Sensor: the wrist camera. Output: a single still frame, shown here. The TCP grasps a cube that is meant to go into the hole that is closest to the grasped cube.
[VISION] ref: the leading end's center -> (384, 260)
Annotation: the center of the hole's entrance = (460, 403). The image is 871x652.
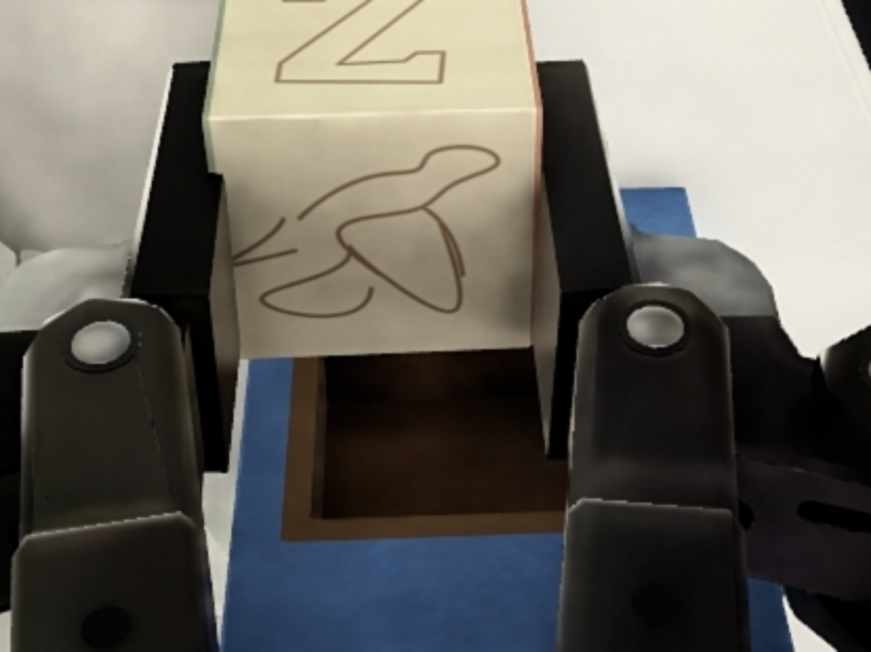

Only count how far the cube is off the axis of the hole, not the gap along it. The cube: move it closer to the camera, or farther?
Farther
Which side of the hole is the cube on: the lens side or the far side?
the lens side
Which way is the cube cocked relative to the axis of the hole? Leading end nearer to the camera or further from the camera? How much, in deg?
nearer, 1°
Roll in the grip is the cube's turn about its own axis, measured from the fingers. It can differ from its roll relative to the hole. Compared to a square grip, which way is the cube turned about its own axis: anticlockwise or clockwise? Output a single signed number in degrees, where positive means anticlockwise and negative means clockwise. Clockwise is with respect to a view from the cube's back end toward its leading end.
0
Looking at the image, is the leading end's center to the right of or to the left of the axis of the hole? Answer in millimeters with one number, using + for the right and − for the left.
-8.7
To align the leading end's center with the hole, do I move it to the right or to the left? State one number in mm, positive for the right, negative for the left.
8.7
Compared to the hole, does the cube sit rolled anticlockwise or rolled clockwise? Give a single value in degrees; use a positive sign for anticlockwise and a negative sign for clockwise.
1
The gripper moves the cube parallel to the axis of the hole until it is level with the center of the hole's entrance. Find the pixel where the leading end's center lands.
(390, 459)
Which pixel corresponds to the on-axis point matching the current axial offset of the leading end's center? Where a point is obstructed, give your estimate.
(462, 206)
